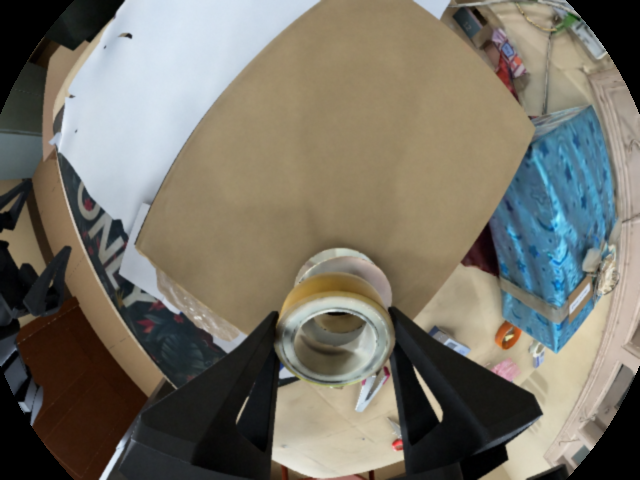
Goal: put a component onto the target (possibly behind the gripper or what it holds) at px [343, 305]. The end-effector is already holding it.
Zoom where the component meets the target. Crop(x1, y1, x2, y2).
crop(240, 190, 430, 380)
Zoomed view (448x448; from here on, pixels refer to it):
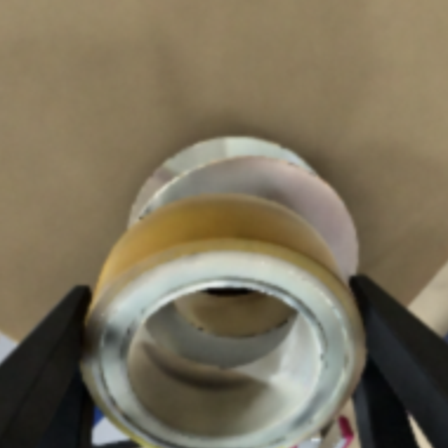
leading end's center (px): (220, 305)
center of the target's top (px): (243, 272)
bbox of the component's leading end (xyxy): [99, 191, 340, 397]
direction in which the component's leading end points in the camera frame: [0.02, -0.20, 0.98]
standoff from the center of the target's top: 7.4 mm
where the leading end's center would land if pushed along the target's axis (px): (217, 289)
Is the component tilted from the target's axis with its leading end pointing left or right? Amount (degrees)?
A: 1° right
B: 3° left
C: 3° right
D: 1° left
C
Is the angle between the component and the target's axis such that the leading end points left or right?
right
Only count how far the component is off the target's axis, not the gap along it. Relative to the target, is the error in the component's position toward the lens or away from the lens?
Away from the lens
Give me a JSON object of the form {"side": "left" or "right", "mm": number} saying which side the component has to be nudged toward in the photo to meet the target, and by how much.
{"side": "right", "mm": 6.6}
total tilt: 3°
